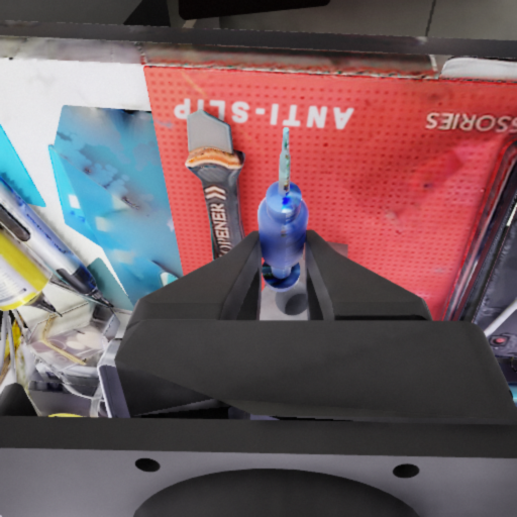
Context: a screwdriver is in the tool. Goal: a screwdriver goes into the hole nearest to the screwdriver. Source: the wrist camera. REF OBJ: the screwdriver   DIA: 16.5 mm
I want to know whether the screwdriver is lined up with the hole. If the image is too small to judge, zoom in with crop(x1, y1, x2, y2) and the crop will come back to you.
crop(190, 210, 330, 350)
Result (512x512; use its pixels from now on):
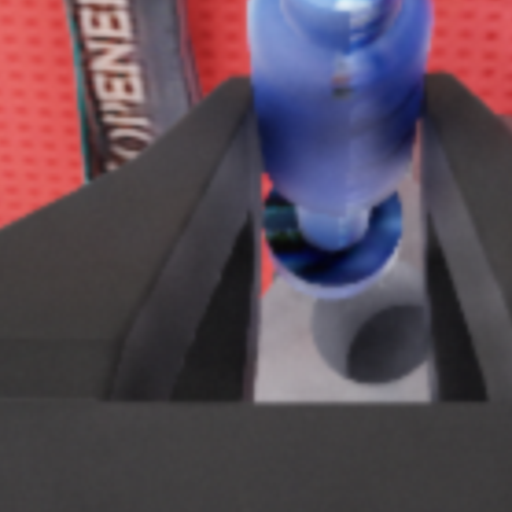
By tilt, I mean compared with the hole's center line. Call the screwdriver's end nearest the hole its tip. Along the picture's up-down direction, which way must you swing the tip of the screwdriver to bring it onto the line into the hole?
Downward
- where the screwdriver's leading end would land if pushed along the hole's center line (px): [362, 279]
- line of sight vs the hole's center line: 19°
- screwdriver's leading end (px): [332, 235]
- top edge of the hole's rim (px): [373, 256]
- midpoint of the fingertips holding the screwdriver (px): [341, 127]
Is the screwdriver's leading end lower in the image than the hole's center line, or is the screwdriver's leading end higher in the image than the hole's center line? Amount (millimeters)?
higher, 5.7 mm
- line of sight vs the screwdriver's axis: 15°
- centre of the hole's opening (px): [375, 319]
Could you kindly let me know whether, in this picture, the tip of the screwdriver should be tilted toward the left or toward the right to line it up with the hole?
The tip should be tilted toward the right.
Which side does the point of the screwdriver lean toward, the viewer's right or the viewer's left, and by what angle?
The viewer's left, 13°
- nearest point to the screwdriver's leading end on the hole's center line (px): [346, 279]
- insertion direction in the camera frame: [0.26, 0.34, 0.91]
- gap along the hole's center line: 18.5 mm
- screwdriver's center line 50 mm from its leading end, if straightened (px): [221, 75]
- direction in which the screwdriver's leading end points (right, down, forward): [0.04, 0.30, 0.95]
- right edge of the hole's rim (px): [441, 315]
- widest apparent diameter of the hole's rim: 132 px
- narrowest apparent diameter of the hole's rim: 125 px
